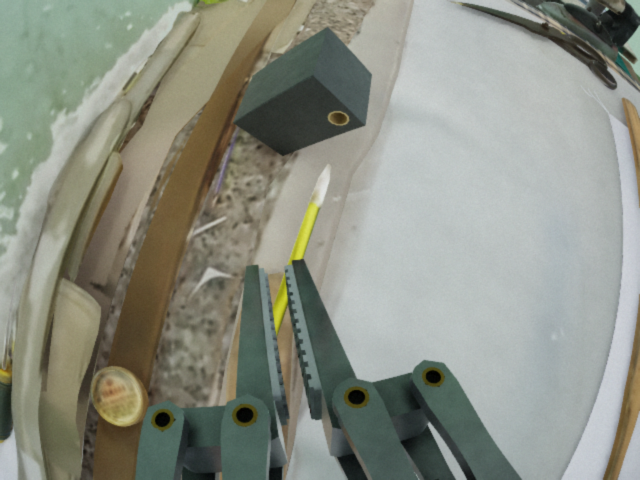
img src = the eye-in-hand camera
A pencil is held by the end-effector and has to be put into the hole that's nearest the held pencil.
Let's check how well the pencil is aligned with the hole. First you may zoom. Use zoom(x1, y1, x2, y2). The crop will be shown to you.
zoom(270, 80, 440, 250)
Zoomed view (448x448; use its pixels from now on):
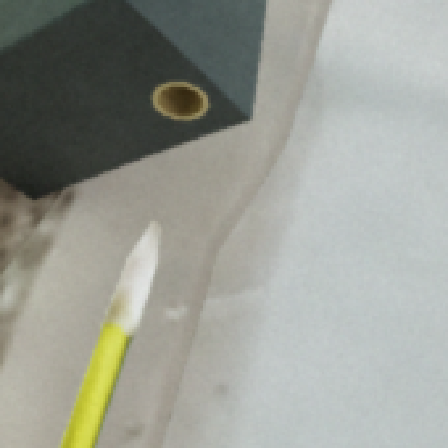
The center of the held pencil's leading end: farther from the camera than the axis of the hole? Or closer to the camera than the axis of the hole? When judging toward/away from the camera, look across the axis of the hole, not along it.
farther
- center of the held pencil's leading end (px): [155, 224]
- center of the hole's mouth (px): [180, 101]
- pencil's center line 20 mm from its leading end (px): [123, 315]
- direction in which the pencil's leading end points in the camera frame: [0.30, -0.90, 0.31]
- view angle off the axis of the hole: 50 deg
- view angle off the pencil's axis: 58 deg
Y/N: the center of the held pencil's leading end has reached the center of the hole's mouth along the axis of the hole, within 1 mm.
no
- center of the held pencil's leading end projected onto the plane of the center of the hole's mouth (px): [176, 116]
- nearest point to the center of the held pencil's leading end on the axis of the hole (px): [159, 211]
